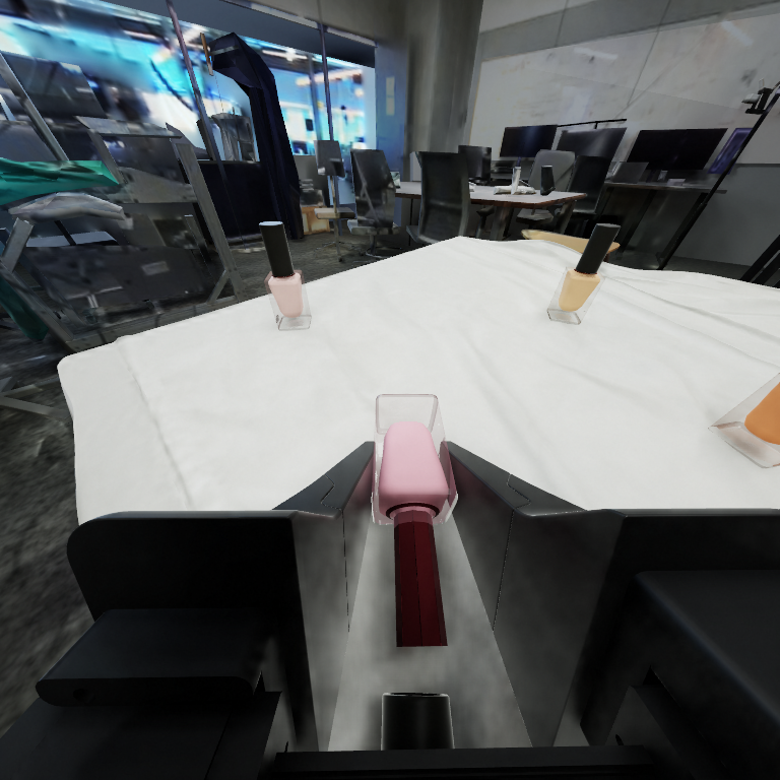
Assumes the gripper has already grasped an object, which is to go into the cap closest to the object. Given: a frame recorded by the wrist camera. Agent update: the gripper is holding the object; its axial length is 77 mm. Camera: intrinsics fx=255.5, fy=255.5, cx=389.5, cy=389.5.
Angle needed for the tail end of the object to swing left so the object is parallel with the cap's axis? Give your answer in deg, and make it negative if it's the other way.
-1
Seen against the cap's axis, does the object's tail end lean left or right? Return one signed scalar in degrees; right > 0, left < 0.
-1
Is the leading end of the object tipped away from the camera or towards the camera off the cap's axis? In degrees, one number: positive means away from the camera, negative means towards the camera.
3
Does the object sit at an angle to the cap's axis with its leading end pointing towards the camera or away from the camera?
away
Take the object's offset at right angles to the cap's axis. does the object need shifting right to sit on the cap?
no
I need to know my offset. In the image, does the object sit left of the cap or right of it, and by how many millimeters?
Right of it, 2 mm
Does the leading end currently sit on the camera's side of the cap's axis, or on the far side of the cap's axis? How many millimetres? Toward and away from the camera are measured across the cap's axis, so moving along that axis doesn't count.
Unclear from this view: probably between 29 mm to the camera's side and 7 mm to the camera's side. I'd look again from closer, or from another side.
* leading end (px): [421, 646]
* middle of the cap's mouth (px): [415, 694]
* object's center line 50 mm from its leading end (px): [408, 464]
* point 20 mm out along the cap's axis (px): [411, 594]
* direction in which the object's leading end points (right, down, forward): [0.01, 0.71, -0.71]
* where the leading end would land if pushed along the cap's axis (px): [424, 696]
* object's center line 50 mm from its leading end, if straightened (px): [411, 468]
